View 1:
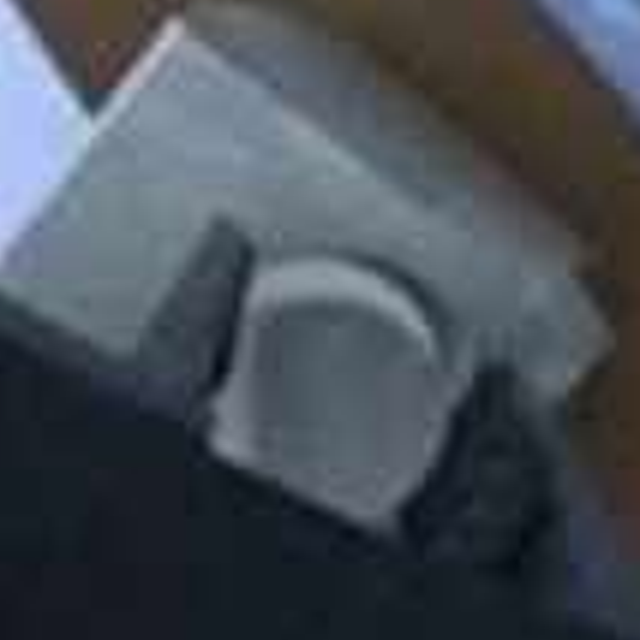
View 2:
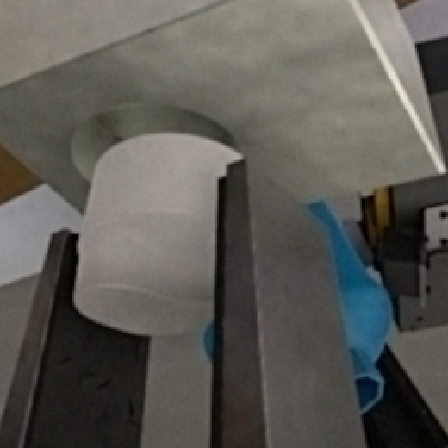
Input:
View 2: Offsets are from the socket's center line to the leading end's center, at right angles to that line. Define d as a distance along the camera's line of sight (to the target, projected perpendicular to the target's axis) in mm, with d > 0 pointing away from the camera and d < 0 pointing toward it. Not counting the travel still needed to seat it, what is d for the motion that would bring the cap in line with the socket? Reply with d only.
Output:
2.8

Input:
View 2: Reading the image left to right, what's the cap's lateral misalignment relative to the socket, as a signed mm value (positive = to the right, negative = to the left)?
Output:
+4.4 mm

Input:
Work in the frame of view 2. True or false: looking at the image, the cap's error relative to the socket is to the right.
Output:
True

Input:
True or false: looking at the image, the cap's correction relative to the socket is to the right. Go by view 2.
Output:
False
